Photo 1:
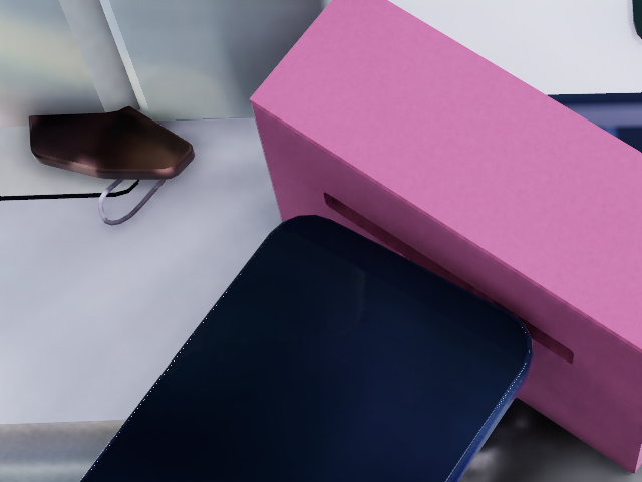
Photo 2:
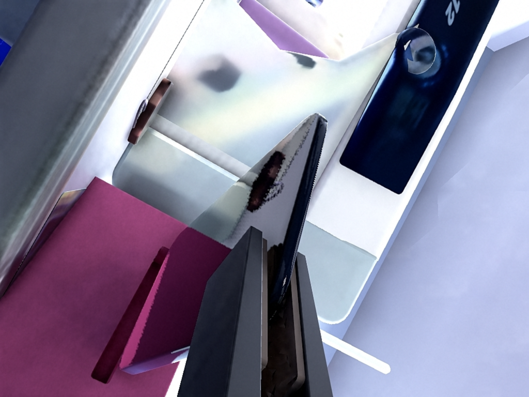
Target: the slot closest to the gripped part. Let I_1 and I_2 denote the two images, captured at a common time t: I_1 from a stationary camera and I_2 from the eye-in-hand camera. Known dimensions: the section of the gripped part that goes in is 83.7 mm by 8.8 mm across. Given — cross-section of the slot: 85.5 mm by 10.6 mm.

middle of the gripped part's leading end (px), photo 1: [419, 270]
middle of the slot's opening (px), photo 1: [445, 275]
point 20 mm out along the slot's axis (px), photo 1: [403, 330]
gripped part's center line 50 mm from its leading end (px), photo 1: [320, 409]
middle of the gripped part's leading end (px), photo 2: [152, 301]
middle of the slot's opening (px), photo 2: [137, 307]
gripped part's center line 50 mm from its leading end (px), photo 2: [183, 279]
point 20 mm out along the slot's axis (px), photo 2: [145, 296]
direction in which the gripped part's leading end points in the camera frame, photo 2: [-0.50, 0.40, 0.77]
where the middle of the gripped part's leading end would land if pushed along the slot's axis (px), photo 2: [151, 304]
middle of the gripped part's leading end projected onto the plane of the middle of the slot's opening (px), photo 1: [429, 257]

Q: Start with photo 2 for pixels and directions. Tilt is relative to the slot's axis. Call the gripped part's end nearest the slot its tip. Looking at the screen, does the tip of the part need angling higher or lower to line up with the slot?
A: Lower

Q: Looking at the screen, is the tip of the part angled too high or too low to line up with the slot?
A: Too high

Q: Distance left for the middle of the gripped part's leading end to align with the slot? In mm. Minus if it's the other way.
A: 7.2

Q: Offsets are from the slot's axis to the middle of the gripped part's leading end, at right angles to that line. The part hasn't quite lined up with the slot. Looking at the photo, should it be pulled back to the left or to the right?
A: It should be pulled back to the left.

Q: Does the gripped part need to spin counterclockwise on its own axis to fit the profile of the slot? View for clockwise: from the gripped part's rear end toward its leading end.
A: no

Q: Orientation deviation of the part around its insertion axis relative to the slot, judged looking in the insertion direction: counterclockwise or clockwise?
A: counterclockwise

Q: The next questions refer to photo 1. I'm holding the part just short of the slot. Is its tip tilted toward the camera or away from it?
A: Away from the camera.

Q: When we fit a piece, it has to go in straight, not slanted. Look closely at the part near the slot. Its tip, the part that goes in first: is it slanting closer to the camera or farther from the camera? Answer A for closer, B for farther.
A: B
